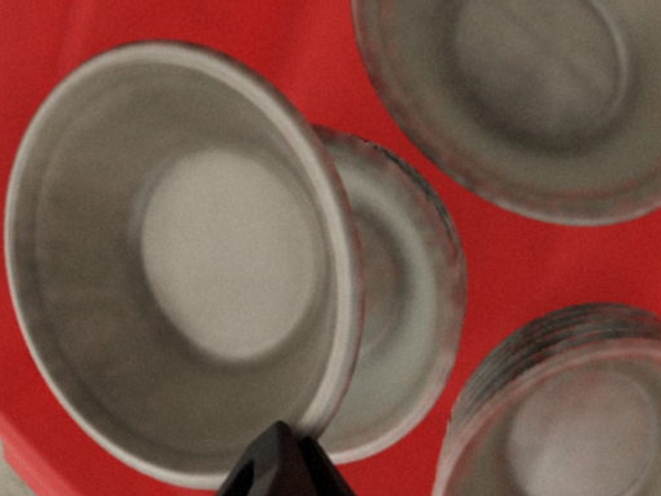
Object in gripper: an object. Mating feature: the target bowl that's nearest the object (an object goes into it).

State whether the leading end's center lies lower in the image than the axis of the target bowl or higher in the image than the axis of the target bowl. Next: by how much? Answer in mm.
higher, 28.5 mm
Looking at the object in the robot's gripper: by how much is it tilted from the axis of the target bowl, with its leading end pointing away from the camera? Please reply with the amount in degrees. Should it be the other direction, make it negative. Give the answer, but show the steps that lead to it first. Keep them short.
Leading end at (220, 254)
50 mm back along its center line: (134, 279)
If it were straight, that would be at (134, 281)
The difference has a component of 0.9 px toward the camera
At about 2.18 px/mm, that's 0.9 / 2.18 = 0.4 mm
Its back end leans asin(0.4 / 50) = 0° that way
So: 0
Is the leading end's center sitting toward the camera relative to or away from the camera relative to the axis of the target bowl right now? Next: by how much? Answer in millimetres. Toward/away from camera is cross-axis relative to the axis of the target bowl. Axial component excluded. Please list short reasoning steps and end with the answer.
Leading end at (220, 254), target bowl at (273, 308)
Gap along the axis ≈ 4.1 mm
Pushed straight in, it lands at (225, 252)
Its miss has a component of 21.3 px away from the camera
Scale that way ≈ 2.07 px/mm
Offset = 21.3 / 2.07 = 10.3 mm
So: away, 10.3 mm
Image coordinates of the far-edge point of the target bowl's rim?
(161, 349)
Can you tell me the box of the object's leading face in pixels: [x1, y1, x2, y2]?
[140, 145, 322, 356]
